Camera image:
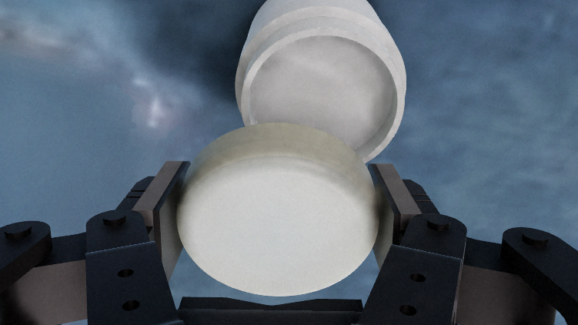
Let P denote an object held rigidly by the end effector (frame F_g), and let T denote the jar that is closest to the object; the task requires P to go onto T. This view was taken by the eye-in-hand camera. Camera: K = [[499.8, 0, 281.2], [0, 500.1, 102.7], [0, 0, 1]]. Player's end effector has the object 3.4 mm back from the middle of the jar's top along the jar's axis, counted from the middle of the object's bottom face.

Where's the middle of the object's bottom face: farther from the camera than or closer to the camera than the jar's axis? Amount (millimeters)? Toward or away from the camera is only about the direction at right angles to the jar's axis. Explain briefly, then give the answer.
Leading end at (278, 200), jar at (322, 106)
Gap along the axis ≈ 3.4 mm
Pushed straight on, it lands at (278, 193)
Its miss has a component of 85.8 px farther from the camera
Scale that way ≈ 3.04 px/mm
Offset = 85.8 / 3.04 = 28.2 mm
So: farther, 28.2 mm
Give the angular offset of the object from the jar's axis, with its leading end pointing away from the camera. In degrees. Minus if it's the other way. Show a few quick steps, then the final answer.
If it were straight, the object would be seen about 37° from end-on
It's seen about 43° from end-on
Its rear end leans 43 - 37 = 6° farther from the camera, so its leading end points closer to the camera
So: -6
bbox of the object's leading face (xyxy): [182, 121, 374, 265]
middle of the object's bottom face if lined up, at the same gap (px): (323, 112)
